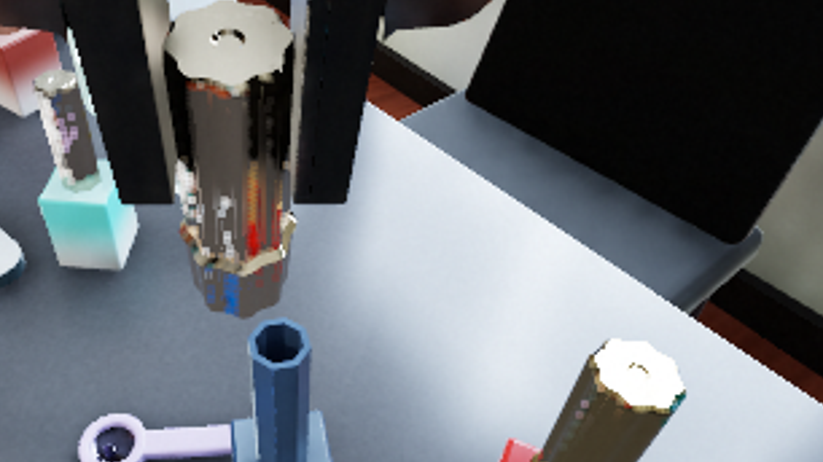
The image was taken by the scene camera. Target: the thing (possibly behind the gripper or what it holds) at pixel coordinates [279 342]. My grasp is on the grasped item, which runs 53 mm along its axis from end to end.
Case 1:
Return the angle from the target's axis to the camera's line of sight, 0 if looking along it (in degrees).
36.1°
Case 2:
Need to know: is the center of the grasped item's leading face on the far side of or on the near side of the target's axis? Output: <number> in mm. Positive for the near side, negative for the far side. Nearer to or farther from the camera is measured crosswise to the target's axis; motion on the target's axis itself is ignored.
5
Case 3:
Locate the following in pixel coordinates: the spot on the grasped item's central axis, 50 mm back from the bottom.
(229, 60)
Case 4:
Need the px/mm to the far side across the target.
3.9
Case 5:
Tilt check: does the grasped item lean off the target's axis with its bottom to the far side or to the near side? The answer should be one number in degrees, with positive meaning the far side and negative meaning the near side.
11.1
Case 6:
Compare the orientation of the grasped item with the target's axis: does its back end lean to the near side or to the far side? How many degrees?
Near side, 11.1°
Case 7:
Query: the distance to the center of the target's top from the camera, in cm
14.6 cm
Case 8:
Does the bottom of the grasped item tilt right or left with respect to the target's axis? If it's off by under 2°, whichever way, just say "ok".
ok
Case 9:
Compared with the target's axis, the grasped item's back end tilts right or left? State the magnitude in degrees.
Right, 1.2°
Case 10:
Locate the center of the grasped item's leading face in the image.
(240, 276)
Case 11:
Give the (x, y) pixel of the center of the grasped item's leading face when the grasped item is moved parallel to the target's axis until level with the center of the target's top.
(247, 362)
